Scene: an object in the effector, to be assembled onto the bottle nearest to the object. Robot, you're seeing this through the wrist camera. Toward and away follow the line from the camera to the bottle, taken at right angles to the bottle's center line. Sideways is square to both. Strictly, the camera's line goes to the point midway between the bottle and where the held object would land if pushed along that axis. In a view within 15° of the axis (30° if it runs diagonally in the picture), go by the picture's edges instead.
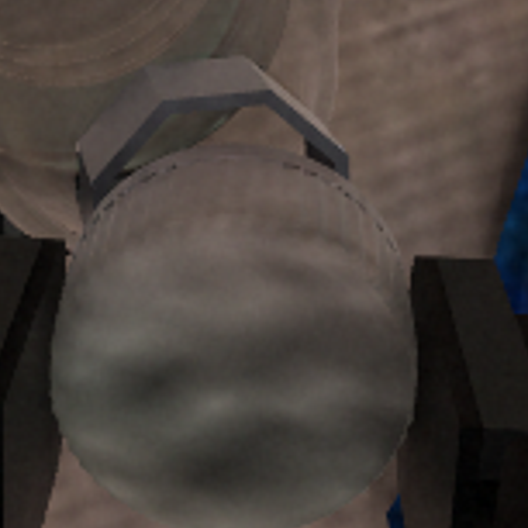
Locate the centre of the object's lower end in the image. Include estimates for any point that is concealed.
(236, 298)
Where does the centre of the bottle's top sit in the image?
(223, 219)
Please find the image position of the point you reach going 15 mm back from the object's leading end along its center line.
(232, 380)
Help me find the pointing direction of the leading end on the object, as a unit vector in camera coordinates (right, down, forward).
[0.05, -0.43, 0.90]
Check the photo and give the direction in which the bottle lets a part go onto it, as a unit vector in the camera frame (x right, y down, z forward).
[-0.15, -0.33, 0.93]
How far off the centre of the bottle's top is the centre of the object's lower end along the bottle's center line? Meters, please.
0.0048 m
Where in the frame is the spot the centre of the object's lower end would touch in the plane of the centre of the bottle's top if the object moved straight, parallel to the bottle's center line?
(227, 280)
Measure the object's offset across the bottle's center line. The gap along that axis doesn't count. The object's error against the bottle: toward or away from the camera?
Away
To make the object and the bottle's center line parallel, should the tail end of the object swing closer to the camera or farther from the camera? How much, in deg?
closer, 1°
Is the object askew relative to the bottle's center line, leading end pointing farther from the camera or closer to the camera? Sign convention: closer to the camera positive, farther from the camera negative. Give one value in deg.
1
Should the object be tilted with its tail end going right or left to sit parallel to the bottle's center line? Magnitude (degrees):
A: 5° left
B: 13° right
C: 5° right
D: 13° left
B
